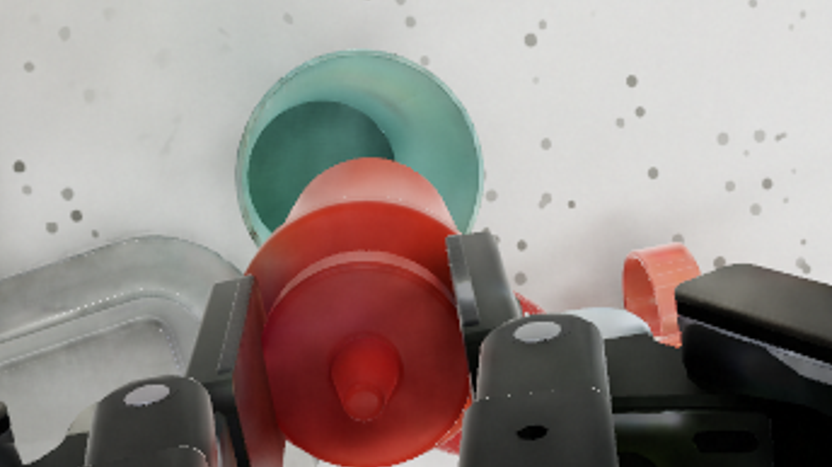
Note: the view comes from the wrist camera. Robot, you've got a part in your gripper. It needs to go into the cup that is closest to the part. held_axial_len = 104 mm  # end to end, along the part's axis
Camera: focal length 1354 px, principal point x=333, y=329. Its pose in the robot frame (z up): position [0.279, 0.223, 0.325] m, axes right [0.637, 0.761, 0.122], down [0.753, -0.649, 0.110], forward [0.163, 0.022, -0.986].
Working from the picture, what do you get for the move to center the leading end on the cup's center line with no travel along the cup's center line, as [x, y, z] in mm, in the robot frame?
[-9.7, 6.7, 0.0]
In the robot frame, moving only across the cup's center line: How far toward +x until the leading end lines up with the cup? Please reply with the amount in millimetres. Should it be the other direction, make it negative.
-9.7
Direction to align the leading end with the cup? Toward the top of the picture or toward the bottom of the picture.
Up
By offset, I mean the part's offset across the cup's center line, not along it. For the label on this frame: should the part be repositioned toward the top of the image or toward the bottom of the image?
Top
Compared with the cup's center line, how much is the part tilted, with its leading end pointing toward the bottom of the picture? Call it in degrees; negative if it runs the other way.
-8
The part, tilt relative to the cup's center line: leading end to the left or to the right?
Right
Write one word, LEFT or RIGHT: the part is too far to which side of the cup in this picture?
RIGHT
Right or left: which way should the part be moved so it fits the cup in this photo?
left
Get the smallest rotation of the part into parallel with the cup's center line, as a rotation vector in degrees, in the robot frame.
[-12, 0, 0]
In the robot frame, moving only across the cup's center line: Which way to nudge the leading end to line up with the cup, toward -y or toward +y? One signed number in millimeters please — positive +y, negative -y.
+6.7
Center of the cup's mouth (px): x=361, y=176
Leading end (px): x=369, y=238
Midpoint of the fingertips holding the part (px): x=362, y=329
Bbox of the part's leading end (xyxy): [288, 157, 451, 318]
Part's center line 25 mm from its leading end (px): x=368, y=265
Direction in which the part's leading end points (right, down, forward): [0.03, -0.25, 0.97]
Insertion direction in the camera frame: [-0.12, -0.11, 0.99]
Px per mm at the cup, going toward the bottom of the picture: 5.3
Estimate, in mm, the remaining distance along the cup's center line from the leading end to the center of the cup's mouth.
Hard to tell from nearly end-on: about 0 to 20 mm. A side view would help.
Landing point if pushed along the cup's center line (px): x=366, y=238
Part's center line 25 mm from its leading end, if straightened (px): x=391, y=245
